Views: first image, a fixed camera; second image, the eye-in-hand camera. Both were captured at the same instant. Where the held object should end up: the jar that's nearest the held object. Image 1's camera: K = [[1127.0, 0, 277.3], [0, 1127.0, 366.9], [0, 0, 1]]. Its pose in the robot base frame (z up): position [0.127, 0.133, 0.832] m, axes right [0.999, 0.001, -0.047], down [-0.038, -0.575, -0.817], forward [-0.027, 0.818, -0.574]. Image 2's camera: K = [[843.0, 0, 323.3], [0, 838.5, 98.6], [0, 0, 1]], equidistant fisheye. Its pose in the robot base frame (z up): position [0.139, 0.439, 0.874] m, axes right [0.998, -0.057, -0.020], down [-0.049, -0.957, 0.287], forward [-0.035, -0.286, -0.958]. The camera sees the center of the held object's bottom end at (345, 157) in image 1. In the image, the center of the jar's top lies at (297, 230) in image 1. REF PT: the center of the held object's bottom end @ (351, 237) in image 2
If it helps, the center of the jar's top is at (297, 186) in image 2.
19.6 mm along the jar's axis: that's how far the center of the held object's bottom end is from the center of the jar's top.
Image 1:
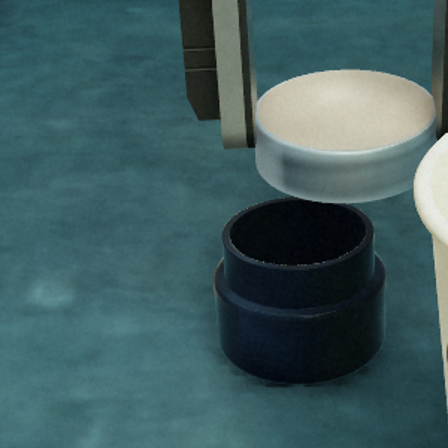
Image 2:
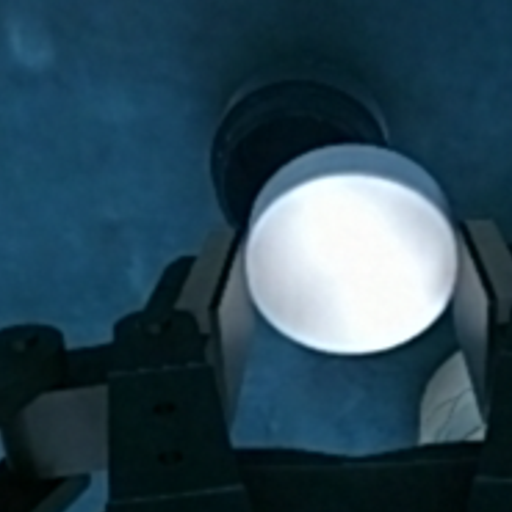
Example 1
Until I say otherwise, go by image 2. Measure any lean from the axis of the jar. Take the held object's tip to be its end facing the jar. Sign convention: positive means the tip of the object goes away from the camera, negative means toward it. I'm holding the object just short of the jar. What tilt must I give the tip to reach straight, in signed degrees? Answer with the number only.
4

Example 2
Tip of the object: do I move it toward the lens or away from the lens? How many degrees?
Away from the lens, 4°

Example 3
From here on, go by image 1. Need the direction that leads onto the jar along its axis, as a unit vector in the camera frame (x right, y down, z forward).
[0.05, 0.82, 0.57]

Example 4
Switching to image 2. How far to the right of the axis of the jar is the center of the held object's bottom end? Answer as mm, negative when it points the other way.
12

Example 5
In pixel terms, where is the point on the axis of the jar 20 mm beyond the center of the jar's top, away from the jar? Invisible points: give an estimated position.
(292, 226)

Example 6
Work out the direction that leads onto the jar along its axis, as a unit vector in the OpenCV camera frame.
[0.02, -0.29, 0.96]

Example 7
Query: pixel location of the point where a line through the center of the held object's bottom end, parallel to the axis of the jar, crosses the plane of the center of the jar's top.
(350, 197)

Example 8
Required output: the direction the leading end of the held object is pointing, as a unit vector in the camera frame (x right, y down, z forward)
[0.01, -0.35, 0.94]

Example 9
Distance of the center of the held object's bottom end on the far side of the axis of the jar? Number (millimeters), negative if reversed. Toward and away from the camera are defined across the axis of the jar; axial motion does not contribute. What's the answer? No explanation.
2

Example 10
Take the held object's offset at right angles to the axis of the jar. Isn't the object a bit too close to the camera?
No

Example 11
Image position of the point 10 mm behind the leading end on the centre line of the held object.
(351, 263)

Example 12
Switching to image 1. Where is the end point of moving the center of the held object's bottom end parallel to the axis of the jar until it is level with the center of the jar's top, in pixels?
(346, 235)

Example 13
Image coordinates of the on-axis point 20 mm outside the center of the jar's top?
(294, 152)

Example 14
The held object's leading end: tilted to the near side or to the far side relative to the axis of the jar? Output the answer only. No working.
Far side
